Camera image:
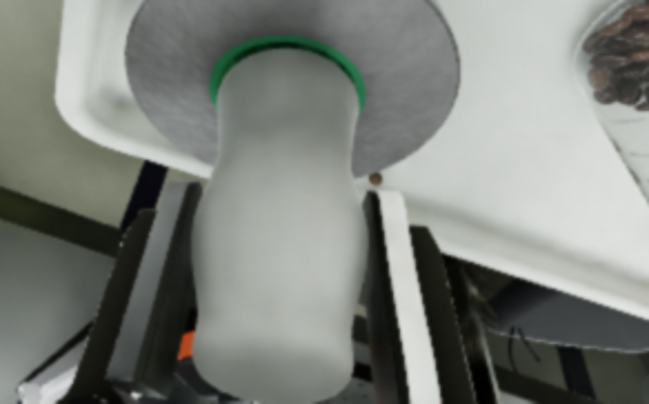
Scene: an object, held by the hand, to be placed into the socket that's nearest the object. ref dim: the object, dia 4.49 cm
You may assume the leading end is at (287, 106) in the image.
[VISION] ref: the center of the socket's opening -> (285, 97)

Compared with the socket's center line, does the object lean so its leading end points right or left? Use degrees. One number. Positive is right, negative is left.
-0.7

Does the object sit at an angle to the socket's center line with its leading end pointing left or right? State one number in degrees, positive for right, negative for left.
-0.7

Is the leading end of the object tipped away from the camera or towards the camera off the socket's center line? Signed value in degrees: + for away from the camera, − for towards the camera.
7.5

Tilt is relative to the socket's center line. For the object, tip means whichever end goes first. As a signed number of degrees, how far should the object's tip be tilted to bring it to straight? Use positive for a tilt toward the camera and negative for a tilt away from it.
+7.5°

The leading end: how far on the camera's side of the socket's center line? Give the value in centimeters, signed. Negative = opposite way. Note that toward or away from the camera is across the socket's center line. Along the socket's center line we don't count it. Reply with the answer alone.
0.0
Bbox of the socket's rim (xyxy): [216, 42, 357, 140]
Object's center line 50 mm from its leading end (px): (277, 263)
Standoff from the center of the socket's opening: 0.4 cm
